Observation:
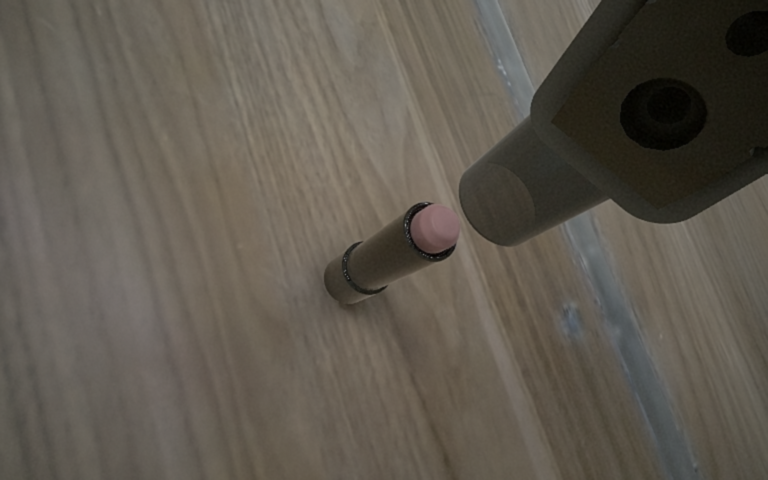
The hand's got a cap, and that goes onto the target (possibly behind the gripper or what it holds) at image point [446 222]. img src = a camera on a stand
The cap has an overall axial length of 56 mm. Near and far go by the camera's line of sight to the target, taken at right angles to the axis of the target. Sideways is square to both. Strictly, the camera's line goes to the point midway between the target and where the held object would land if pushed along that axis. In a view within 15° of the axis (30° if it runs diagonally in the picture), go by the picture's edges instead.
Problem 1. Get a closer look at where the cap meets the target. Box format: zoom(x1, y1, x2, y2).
zoom(360, 130, 590, 360)
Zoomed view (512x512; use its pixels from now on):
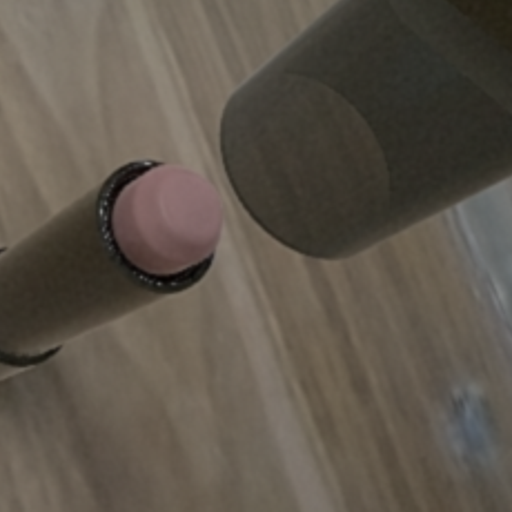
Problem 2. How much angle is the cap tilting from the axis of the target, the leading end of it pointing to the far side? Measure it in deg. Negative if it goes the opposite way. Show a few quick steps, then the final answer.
If it were straight, the cap would be seen about 46° from end-on
It's seen about 45° from end-on
Its back end leans 46 - 45 = 1° to the near side, so its leading end points to the far side
=> 1
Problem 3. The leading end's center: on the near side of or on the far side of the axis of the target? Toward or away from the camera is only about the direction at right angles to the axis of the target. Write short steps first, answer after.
Leading end at [308, 162], target at [192, 205]
Gap along the axis ≈ 19.4 mm
Pushed straight on, it lands at [190, 226]
Its miss has a component of 12.6 px to the near side
Scale that way ≈ 7.35 px/mm
Offset = 12.6 / 7.35 = 1.7 mm
=> Near side
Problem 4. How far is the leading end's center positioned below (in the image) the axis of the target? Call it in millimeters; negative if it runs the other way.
1.8
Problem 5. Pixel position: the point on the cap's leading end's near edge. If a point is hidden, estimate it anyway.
[239, 201]
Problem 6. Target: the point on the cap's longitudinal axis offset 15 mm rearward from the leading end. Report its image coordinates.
[429, 80]
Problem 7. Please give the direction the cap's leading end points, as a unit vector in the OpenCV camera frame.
[-0.38, 0.34, 0.86]
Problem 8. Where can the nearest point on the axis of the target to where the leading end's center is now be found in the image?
[310, 137]
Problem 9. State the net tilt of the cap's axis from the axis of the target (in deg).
4 degrees
